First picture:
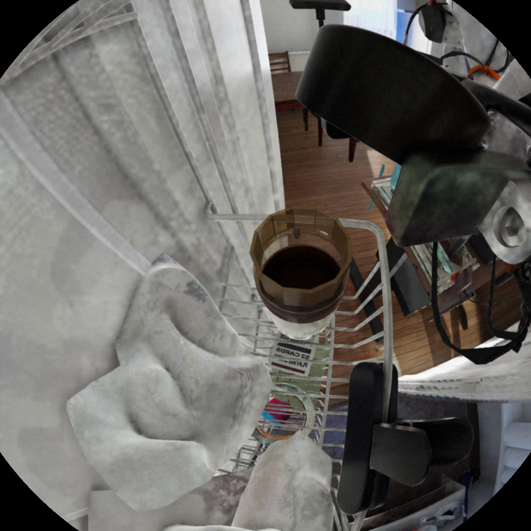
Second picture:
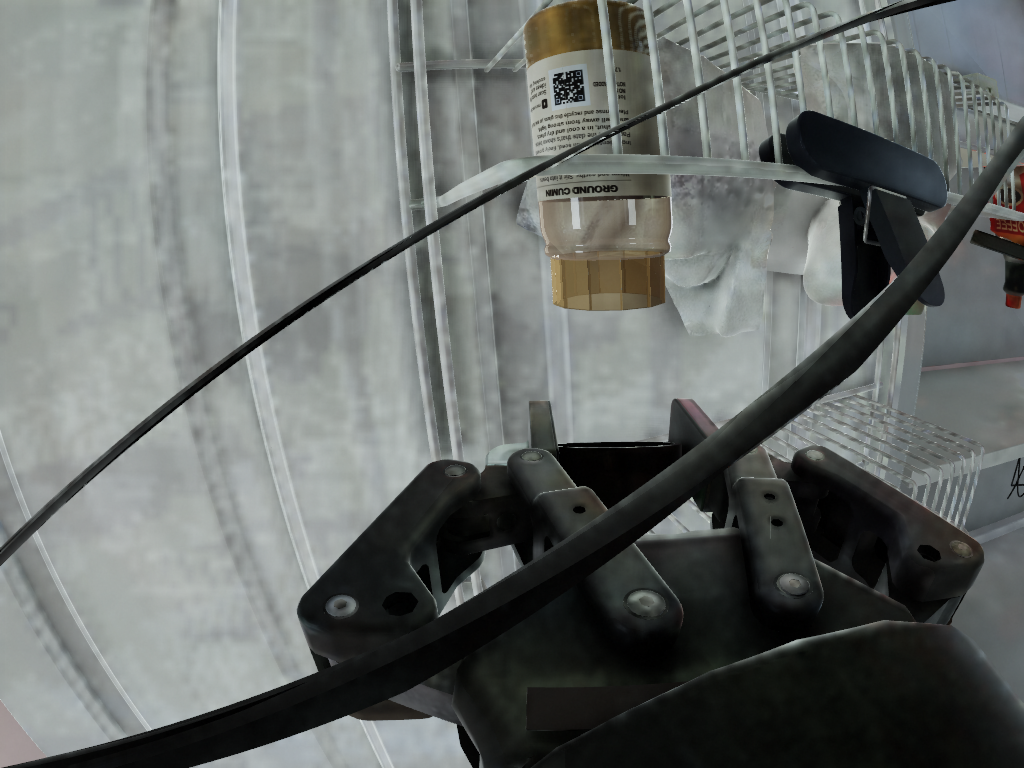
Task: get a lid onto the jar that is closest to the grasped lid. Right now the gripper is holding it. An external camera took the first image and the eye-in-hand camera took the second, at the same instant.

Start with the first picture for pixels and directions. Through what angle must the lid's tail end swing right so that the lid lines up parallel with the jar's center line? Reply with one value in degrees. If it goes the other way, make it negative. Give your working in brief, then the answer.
Leading end at (378, 129)
10 mm back along its center line: (395, 97)
If it were straight, that would be at (384, 94)
The difference has a component of 13.2 px right
At about 4.15 px/mm, that's 13.2 / 4.15 = 3.2 mm
Its tail end leans asin(3.2 / 10) = 19° that way, so its leading end points left
=> -19

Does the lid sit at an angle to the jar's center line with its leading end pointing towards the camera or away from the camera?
Towards

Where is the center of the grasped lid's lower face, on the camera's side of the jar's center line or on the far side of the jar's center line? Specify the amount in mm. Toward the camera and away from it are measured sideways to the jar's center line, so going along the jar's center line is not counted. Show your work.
The first picture: leading end at (378, 129), jar at (301, 244)
The second picture: leading end at (613, 444), jar at (610, 301)
Let g be the gap along the axis, d the offset away from the first picture's camera, and s the offset to the right in the first picture
s ≈ 18.7 mm
In the first picture it looks 29.6 mm out along the axis: 0.53 g + 0.83 d - 0.18 s = 29.6
In the second picture it looks 45.9 mm out along the axis: 0.99 g + 0.09 d + 0.13 s = 45.9
Solving: g = 42.8 mm, d = 12.4 mm
=> Far side, 12.4 mm
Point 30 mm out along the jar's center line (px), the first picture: (300, 183)
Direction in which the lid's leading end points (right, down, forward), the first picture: [-0.23, 0.54, 0.81]
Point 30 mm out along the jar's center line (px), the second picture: (612, 384)
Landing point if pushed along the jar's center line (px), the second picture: (611, 312)
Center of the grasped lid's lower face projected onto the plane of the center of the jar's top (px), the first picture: (353, 227)

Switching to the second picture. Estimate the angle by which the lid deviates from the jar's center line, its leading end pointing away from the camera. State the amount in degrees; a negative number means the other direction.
22

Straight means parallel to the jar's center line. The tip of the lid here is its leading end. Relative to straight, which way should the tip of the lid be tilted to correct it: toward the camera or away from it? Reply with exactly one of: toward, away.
toward
